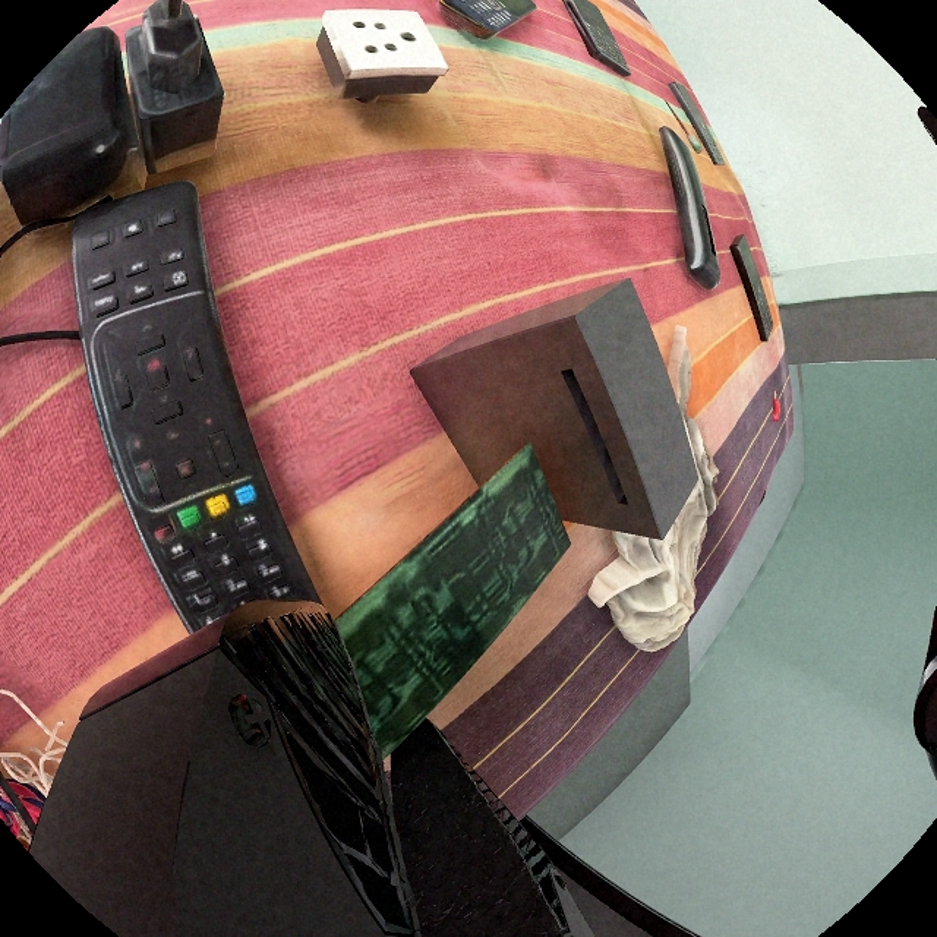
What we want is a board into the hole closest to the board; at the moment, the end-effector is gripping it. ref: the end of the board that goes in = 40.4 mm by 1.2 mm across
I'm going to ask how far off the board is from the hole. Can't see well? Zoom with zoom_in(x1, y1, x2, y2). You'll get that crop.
zoom_in(200, 180, 780, 760)
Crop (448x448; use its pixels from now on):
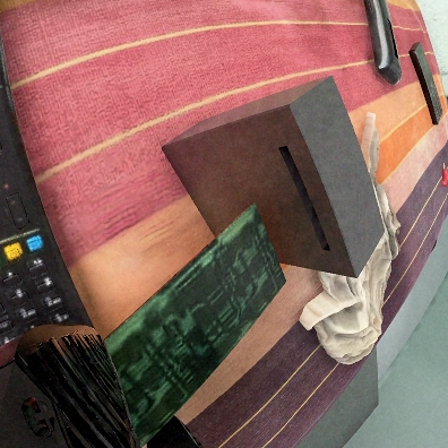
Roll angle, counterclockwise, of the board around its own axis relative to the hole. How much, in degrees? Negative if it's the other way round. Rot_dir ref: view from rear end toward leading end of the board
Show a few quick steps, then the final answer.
Across its leading end, its midline runs from (253, 201) to (285, 281)
Matched to the hole, that would run from (252, 202) to (287, 281)
So it's rolled about 2° clockwise
So: -2
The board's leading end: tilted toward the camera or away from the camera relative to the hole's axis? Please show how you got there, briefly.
If it were straight, the board would be seen about 60° from end-on
It's seen about 52° from end-on
Its rear end leans 60 - 52 = 8° toward the camera, so its leading end points away from the camera
So: away
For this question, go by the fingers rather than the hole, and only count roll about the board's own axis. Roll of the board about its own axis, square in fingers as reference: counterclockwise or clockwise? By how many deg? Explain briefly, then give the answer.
Across its leading end, its midline runs from (253, 201) to (285, 281)
Square in the fingers, that would run from (252, 201) to (286, 281)
So it's rolled about 1° clockwise
So: 1 deg clockwise
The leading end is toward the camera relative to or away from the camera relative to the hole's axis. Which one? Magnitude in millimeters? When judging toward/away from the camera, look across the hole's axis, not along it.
28.4 mm away
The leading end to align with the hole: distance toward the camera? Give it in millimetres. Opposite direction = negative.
28.4
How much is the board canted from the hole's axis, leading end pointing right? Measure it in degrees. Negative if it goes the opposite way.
-1
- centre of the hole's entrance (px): (307, 202)
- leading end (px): (271, 244)
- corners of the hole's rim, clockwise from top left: (277, 147), (286, 145), (330, 251), (322, 249)
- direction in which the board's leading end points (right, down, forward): [0.63, -0.55, 0.54]
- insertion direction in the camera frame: [0.68, -0.61, 0.41]
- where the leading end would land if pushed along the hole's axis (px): (278, 236)
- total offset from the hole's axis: 28.4 mm
